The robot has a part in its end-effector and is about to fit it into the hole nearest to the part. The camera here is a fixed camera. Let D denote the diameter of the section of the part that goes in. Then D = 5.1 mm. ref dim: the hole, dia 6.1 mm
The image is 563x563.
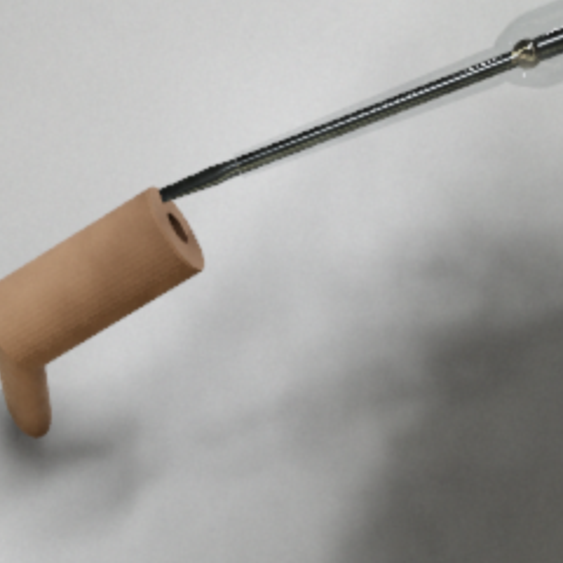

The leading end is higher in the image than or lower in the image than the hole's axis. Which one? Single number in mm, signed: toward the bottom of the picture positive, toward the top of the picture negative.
-6

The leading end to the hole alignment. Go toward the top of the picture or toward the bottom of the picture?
Down

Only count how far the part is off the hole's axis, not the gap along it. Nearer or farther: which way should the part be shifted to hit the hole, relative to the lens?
Farther

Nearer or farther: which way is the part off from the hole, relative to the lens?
Nearer

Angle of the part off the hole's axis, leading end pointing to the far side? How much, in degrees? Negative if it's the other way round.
-11

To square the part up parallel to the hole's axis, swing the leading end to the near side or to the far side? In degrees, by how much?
11° to the far side
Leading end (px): [160, 196]
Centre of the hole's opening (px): [177, 228]
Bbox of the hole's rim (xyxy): [167, 212, 187, 243]
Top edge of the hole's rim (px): [168, 212]
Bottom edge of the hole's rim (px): [187, 243]
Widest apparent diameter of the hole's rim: 36 px
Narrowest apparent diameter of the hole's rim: 9 px
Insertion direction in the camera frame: [-0.85, 0.51, 0.14]
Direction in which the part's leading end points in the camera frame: [-0.93, 0.37, -0.06]
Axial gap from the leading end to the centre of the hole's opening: 2 mm
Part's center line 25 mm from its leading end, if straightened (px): [289, 117]
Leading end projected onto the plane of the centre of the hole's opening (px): [152, 201]
